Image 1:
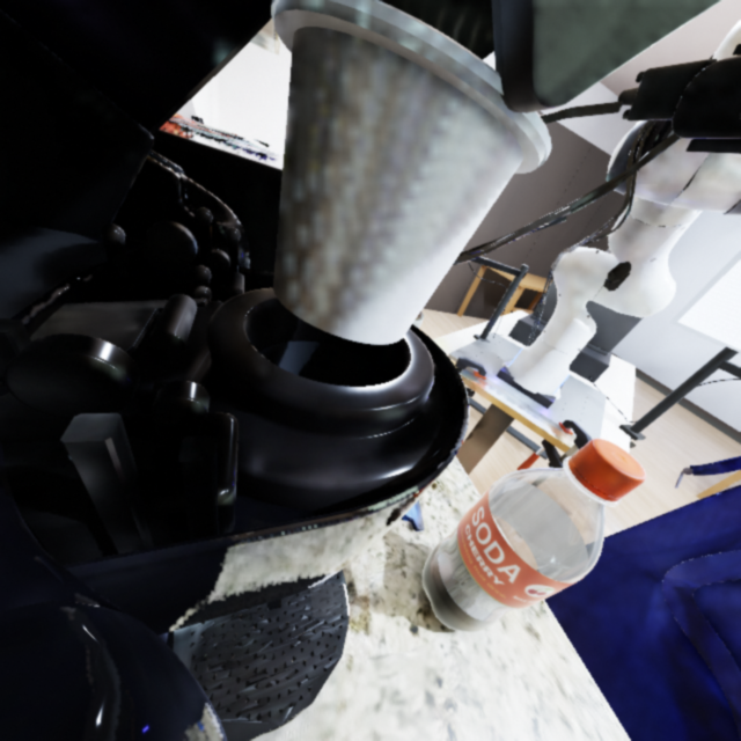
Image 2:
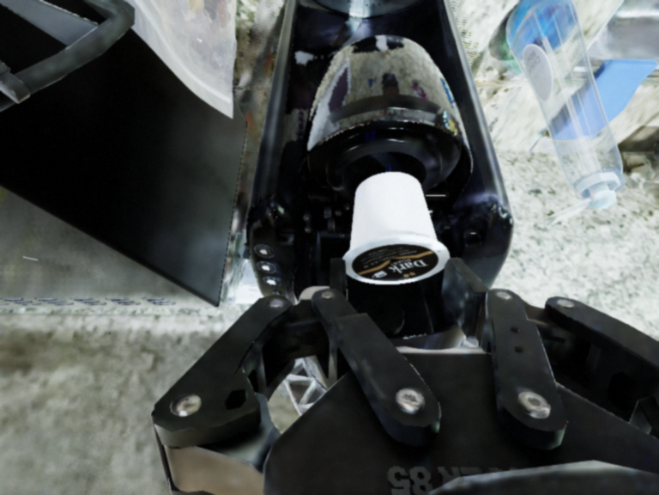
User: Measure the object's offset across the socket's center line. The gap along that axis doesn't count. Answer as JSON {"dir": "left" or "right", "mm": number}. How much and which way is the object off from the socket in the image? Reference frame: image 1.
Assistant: {"dir": "right", "mm": 1}

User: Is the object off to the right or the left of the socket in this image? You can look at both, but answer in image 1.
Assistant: The right

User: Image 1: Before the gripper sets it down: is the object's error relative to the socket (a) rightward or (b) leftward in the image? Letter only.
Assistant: a

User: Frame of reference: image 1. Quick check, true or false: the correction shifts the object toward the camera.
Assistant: False

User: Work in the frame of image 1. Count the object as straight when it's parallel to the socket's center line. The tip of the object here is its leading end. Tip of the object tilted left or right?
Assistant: Left

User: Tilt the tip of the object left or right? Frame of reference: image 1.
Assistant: Right

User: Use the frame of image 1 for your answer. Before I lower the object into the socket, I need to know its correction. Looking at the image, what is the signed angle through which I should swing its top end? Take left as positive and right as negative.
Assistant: 5°
